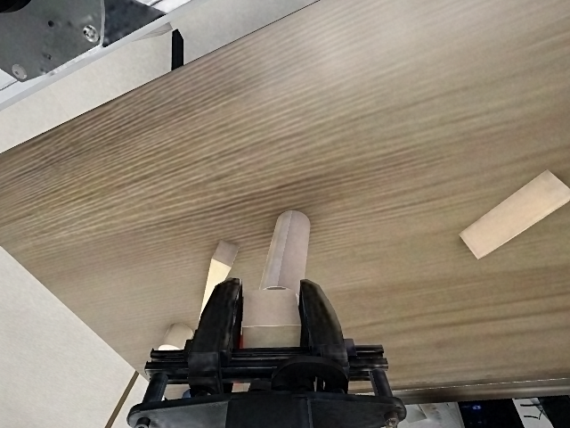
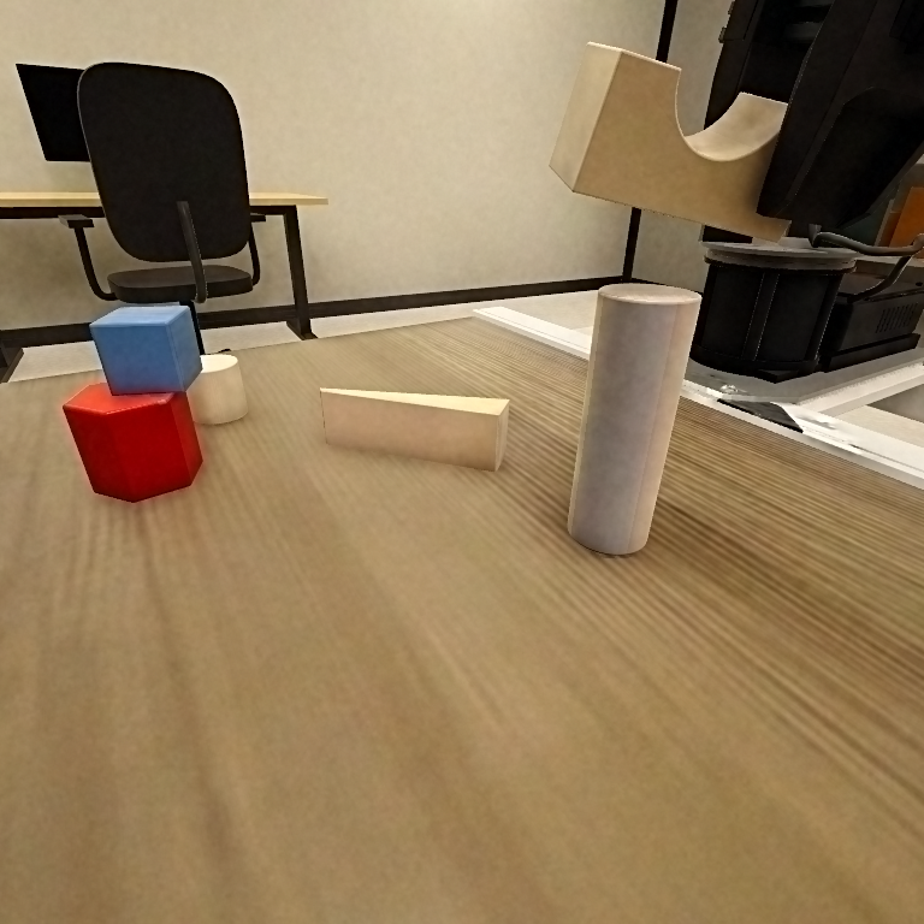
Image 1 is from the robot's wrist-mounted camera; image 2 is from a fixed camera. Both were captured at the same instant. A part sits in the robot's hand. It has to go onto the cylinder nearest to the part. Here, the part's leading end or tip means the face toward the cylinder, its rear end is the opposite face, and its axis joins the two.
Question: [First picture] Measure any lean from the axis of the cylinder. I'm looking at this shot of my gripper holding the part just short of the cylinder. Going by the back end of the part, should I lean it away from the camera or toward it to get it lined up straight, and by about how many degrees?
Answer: Away from the camera, 13°

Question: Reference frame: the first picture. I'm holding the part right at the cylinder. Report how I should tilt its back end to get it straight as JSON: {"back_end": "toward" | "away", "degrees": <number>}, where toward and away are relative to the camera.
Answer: {"back_end": "away", "degrees": 13}

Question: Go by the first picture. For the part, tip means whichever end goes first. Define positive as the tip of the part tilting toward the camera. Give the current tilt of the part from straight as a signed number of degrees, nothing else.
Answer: -13

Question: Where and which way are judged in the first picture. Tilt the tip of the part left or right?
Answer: Right

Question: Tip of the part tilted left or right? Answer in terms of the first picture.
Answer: Left

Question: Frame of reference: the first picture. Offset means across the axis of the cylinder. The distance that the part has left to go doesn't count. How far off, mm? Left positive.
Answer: 2.8 mm

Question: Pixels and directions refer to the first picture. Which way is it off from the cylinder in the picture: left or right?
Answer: Left

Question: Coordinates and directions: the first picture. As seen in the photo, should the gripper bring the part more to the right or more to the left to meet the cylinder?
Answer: It should bring it more to the right.
